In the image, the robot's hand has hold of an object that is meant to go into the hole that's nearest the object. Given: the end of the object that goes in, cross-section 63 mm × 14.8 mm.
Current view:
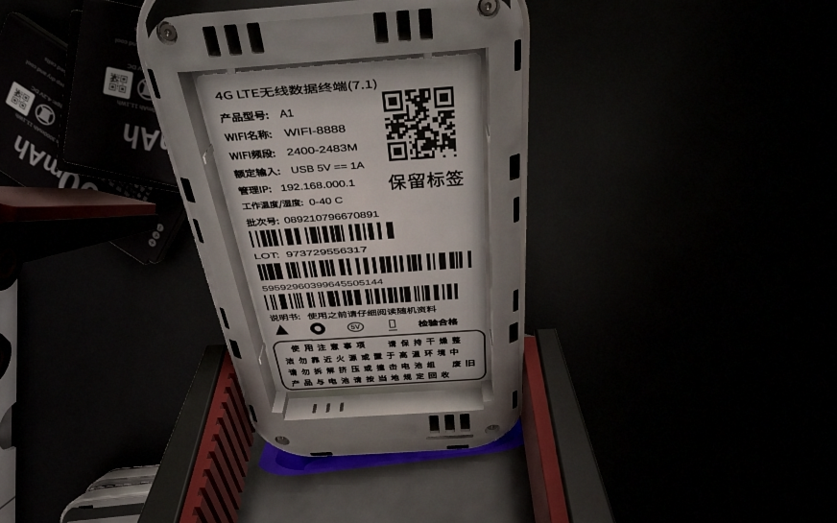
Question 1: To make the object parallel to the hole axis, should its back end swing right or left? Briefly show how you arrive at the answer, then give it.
Leading end at (391, 440)
50 mm back along its center line: (367, 270)
If it were straight, that would be at (325, 287)
The difference has a component of 45.6 px right
At about 4.98 px/mm, that's 45.6 / 4.98 = 9.2 mm
Its back end leans asin(9.2 / 50) = 11° that way, so its leading end points left
Answer: Left
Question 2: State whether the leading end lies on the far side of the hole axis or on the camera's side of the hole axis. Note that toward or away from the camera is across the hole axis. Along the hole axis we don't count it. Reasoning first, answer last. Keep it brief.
Leading end at (391, 440), hole at (395, 434)
Gap along the axis ≈ 4.0 mm
Pushed straight in, it lands at (396, 450)
Its miss has a component of 14.8 px towards the camera
Scale that way ≈ 3.05 px/mm
Offset = 14.8 / 3.05 = 4.9 mm
Answer: Camera's side
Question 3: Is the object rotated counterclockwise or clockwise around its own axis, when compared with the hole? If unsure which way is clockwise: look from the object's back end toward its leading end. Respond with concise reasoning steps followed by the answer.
Across its leading end, its midline runs from (297, 445) to (487, 435)
Matched to the hole, that would run from (298, 441) to (487, 439)
So it's rolled about 3° counterclockwise
Answer: Counterclockwise
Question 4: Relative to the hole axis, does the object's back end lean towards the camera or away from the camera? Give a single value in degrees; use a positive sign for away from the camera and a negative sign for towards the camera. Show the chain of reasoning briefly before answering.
If it were straight, the object would be seen about 41° from end-on
It's seen about 43° from end-on
Its back end leans 43 - 41 = 2° away from the camera, so its leading end points towards the camera
Answer: +2
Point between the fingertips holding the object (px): (384, 361)
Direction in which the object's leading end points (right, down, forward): [0.08, 0.80, 0.59]
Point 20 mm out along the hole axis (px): (372, 382)
